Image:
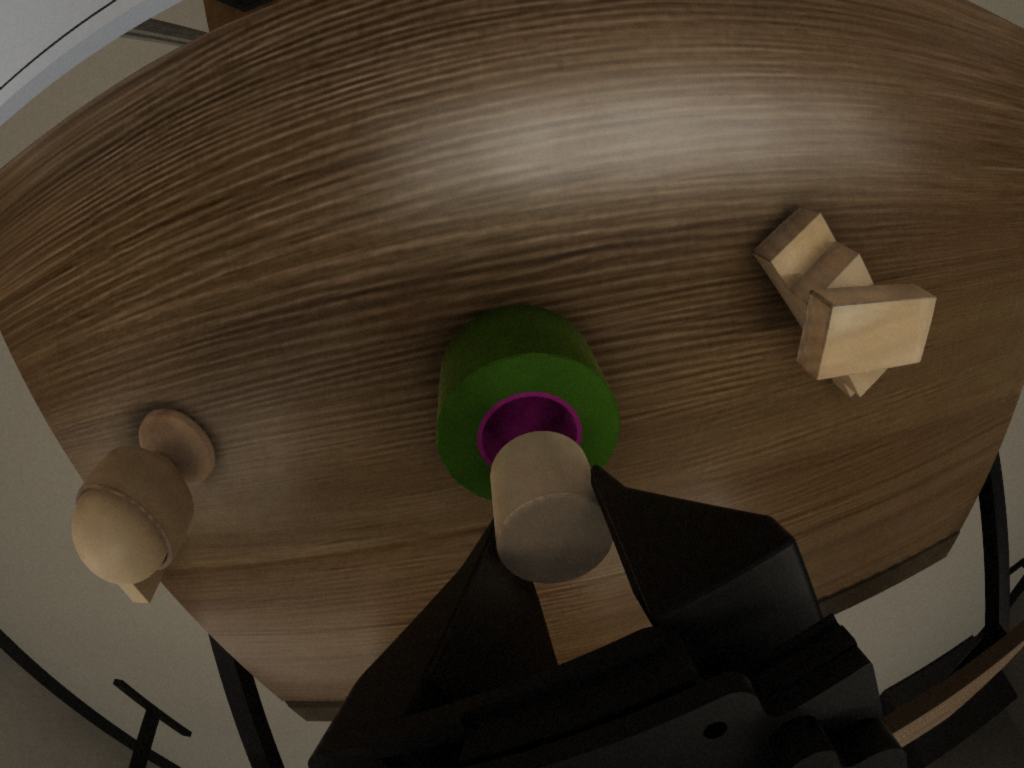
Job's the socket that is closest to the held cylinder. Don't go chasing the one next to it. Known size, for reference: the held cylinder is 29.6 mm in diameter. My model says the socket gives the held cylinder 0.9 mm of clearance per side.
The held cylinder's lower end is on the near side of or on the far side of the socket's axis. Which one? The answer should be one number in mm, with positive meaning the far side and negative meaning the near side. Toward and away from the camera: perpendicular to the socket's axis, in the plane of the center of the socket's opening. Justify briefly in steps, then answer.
Leading end at [539, 474], socket at [530, 438]
Gap along the axis ≈ 17.4 mm
Pushed straight in, it lands at [532, 439]
Its miss has a component of 1.5 px to the far side
Scale that way ≈ 2.5 px/mm
Offset = 1.5 / 2.5 = 0.6 mm
So: 0.6
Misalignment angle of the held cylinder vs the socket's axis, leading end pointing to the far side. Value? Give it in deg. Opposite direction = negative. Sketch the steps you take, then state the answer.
If it were straight, the held cylinder would be seen about 41° from end-on
It's seen about 35° from end-on
Its tail end leans 41 - 35 = 6° to the near side, so its leading end points to the far side
So: 6
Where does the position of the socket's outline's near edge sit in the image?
[521, 397]
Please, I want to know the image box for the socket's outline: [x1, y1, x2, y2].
[482, 396, 577, 475]
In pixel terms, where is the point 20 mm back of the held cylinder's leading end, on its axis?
[549, 516]
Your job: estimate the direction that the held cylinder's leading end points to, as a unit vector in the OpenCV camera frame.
[-0.08, -0.40, 0.91]
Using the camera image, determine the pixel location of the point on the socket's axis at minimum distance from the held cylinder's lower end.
[537, 473]
